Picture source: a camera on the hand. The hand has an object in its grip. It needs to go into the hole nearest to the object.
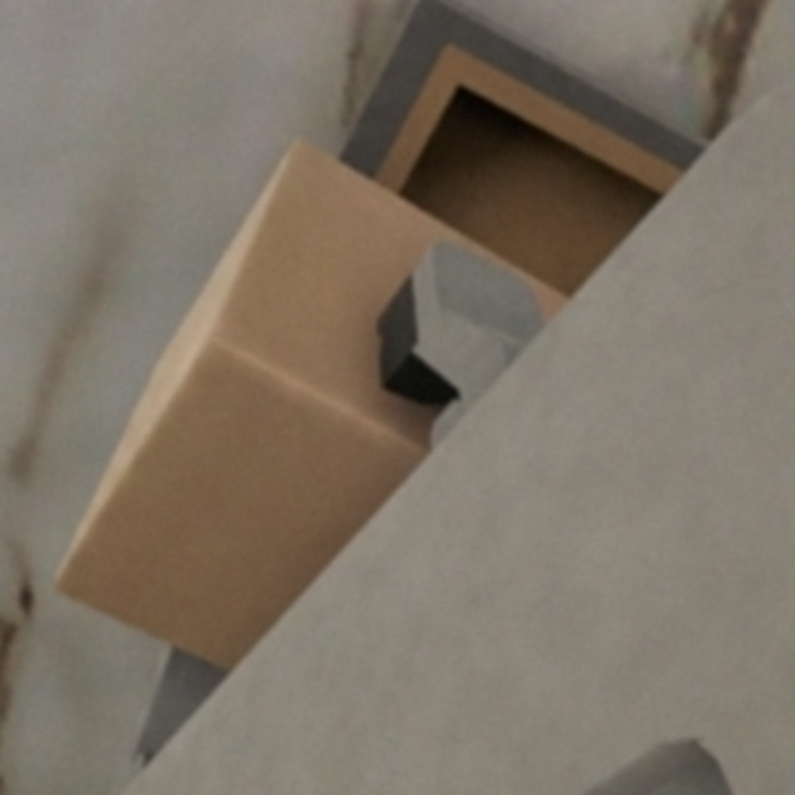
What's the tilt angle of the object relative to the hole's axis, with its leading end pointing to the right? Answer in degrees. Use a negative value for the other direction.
1
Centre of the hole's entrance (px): (513, 283)
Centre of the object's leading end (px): (358, 337)
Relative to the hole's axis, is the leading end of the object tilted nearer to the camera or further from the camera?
Nearer
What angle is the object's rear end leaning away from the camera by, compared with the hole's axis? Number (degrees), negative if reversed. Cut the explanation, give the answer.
15
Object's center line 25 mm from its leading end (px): (339, 421)
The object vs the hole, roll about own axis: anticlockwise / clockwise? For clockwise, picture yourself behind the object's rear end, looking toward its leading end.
Clockwise
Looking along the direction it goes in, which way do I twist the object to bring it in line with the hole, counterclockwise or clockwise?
Twist it 5° counterclockwise.
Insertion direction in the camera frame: [0.11, -0.38, 0.92]
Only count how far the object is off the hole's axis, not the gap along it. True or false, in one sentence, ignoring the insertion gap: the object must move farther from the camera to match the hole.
False, it must not move farther from the camera.
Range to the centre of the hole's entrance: 22.1 cm
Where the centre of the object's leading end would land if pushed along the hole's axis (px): (373, 288)
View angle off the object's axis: 36°
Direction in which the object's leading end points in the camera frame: [0.13, -0.60, 0.79]
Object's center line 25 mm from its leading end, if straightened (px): (342, 390)
